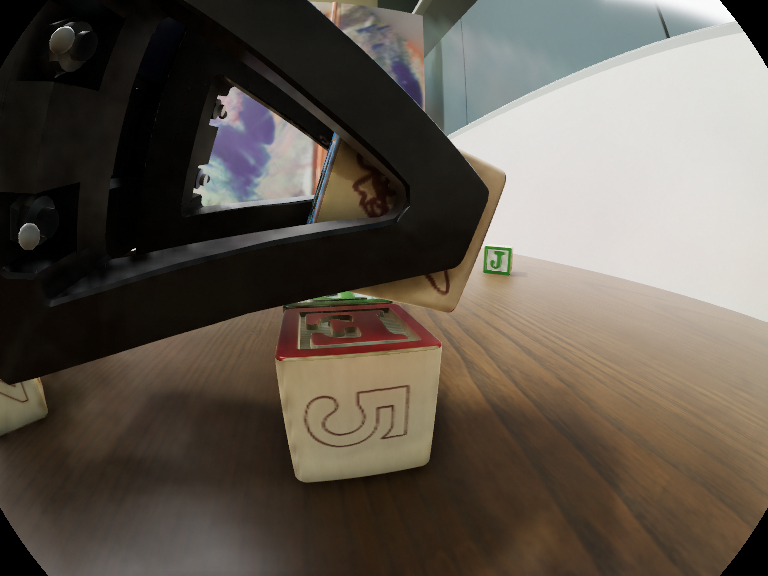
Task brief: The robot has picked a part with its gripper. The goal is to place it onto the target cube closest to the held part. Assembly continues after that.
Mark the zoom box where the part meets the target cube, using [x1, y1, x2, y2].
[210, 80, 530, 400]
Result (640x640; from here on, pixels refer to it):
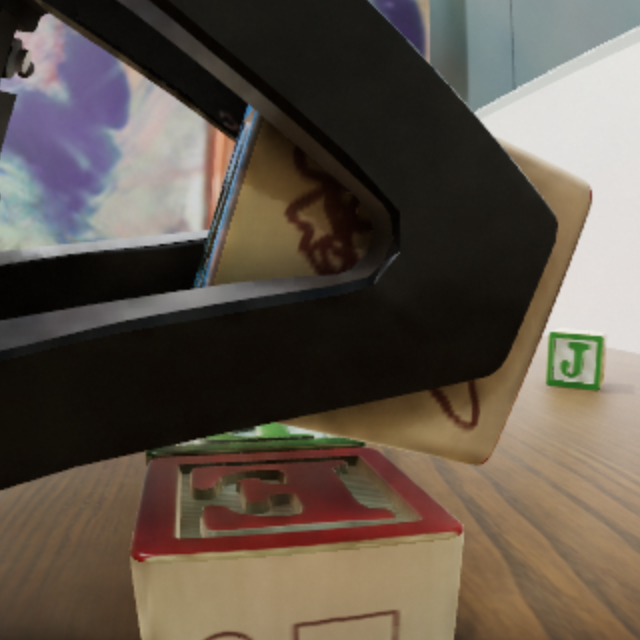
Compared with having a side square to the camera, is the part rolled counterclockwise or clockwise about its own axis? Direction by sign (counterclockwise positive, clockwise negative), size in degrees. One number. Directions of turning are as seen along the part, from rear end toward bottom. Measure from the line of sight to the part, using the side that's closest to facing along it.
+15.5
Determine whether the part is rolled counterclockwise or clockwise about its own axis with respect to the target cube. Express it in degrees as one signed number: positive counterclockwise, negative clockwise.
-0.2
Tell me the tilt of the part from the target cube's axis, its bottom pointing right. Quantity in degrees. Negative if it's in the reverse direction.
-16.7
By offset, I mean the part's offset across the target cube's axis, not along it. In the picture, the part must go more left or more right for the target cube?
More left
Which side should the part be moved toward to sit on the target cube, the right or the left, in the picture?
left
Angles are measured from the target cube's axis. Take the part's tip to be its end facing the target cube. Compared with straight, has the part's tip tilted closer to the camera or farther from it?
Farther from the camera.
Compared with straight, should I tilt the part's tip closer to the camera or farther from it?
Closer to the camera.
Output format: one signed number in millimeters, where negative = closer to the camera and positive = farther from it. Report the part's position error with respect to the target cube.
5.1
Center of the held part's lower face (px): (313, 386)
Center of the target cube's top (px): (281, 488)
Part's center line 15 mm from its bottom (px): (357, 255)
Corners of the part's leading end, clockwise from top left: (184, 319), (397, 372), (484, 474), (172, 409)
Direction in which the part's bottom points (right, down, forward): [-0.31, 0.89, 0.32]
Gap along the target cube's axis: 10.0 mm
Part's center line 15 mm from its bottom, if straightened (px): (315, 248)
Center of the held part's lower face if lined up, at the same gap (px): (280, 394)
